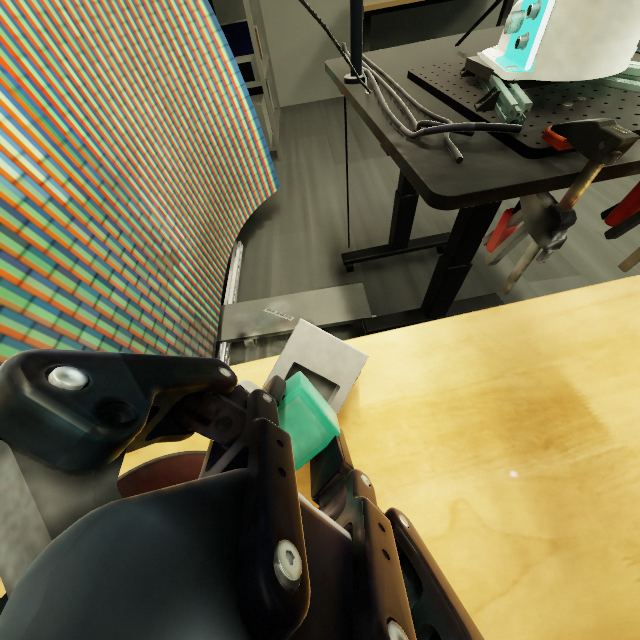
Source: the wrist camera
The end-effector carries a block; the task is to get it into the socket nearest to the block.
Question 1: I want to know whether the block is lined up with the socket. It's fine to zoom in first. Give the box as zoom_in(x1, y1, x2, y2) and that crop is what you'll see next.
zoom_in(220, 340, 370, 490)
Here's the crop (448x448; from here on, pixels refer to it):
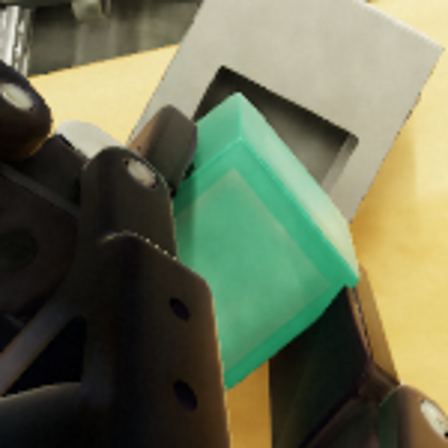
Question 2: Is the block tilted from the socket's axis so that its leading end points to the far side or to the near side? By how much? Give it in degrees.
2.6° to the near side
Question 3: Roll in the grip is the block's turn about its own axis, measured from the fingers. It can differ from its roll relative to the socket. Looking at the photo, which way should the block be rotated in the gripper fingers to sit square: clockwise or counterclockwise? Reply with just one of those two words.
counterclockwise
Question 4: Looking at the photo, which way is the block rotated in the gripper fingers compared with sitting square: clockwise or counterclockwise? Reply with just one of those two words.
clockwise
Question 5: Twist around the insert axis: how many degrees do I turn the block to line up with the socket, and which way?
23.4°, counterclockwise
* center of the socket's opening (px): [255, 166]
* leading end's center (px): [229, 205]
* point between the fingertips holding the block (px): [234, 222]
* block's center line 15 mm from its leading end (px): [225, 239]
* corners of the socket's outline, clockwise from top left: [221, 62], [360, 137], [289, 269], [149, 194]
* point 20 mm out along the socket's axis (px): [252, 194]
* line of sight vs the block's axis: 22.7°
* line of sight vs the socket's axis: 17.1°
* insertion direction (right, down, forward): [-0.03, 0.00, 1.00]
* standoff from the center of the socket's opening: 32.2 mm
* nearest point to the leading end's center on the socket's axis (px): [250, 215]
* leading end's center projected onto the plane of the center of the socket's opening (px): [238, 158]
